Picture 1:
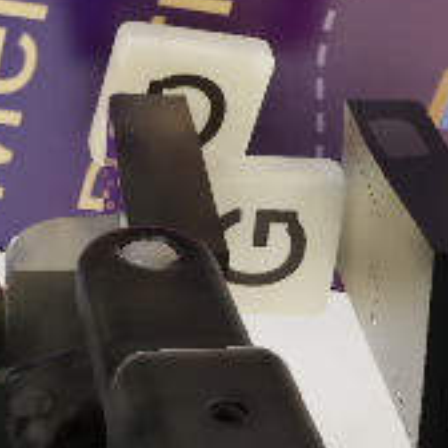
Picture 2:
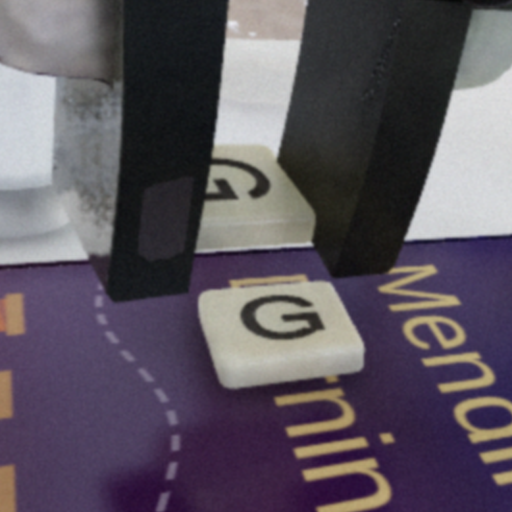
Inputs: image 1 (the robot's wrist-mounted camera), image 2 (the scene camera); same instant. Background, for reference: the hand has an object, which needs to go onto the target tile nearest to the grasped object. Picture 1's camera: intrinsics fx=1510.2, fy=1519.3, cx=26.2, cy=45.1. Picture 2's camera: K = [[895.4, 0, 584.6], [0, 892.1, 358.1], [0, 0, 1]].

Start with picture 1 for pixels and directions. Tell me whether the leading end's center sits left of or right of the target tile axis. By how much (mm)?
4 mm right
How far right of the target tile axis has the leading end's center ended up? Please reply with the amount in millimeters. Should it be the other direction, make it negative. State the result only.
4
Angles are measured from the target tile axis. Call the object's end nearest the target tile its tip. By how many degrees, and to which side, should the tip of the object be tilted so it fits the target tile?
2° to the left
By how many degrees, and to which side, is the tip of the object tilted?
2° to the right
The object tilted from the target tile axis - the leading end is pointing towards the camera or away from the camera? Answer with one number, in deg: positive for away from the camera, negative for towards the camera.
8
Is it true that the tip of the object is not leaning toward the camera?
Yes
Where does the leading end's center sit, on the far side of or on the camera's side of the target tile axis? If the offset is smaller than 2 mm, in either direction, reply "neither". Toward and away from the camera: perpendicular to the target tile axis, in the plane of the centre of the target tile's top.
far side
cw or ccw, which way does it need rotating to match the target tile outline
cw
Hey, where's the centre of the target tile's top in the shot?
(182, 113)
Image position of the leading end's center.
(249, 227)
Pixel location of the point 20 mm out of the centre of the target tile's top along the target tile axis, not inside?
(210, 216)
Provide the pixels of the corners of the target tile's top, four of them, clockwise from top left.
(124, 36), (280, 57), (237, 186), (88, 167)
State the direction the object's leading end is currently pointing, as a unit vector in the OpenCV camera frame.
[0.00, -0.42, 0.91]
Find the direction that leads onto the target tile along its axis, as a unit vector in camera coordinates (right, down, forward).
[-0.07, -0.53, 0.85]
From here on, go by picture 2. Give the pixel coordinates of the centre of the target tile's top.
(280, 317)
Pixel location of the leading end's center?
(219, 207)
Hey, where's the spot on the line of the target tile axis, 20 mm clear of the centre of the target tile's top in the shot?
(280, 186)
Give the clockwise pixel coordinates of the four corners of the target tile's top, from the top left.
(195, 288), (331, 277), (368, 346), (220, 364)
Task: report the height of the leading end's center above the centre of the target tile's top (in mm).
15
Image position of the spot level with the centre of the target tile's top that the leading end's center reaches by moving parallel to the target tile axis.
(223, 305)
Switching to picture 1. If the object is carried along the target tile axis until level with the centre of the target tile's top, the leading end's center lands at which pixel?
(226, 149)
